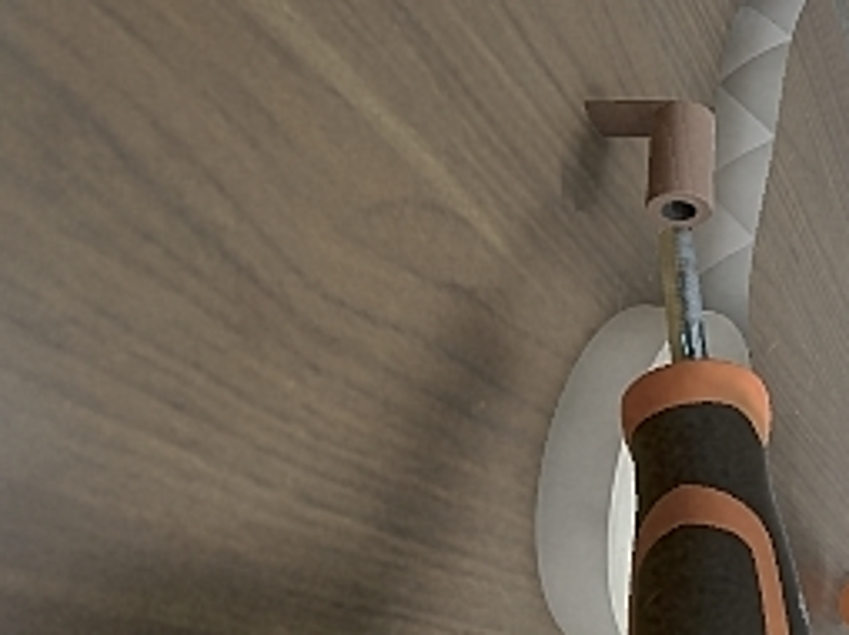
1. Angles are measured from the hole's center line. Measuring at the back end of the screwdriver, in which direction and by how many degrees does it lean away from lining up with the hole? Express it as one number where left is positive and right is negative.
-6°
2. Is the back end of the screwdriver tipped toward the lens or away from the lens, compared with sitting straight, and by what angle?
Toward the lens, 12°
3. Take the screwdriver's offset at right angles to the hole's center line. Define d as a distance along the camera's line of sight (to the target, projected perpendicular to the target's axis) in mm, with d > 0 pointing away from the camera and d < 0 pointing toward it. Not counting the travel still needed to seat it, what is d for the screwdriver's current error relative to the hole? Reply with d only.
-6.5
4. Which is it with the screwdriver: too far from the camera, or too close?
Too close to the camera, 6.5 mm.
